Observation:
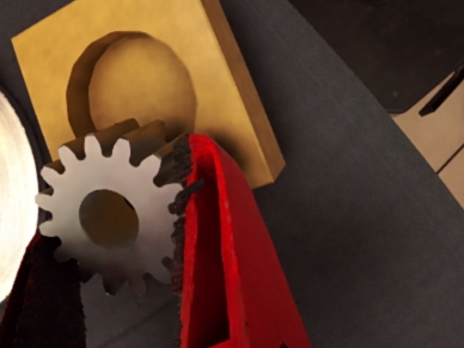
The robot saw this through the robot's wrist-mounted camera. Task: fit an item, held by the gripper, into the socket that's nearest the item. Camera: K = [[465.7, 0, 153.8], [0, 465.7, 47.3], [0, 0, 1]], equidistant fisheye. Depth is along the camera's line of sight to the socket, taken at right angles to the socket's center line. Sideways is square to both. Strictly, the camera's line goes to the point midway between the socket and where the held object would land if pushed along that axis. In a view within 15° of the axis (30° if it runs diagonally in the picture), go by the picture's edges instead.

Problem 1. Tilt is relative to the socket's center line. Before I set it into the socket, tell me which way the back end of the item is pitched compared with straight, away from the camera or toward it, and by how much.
Toward the camera by 4°

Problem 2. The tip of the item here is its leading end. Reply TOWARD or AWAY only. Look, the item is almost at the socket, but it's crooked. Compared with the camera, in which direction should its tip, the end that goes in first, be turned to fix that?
TOWARD

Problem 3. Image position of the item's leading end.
(146, 189)

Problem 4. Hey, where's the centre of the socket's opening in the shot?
(126, 104)

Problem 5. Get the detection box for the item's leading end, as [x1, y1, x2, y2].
[80, 117, 218, 256]

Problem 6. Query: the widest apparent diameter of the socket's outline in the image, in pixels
147 px

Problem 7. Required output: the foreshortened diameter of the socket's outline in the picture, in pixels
129 px

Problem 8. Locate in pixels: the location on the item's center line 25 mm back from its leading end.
(108, 220)

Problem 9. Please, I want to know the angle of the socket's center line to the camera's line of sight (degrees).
29°

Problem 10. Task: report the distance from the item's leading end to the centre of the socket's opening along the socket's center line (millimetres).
5 mm

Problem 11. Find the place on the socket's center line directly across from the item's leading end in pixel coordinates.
(118, 106)

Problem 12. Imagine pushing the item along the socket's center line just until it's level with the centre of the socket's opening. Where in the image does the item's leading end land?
(153, 185)
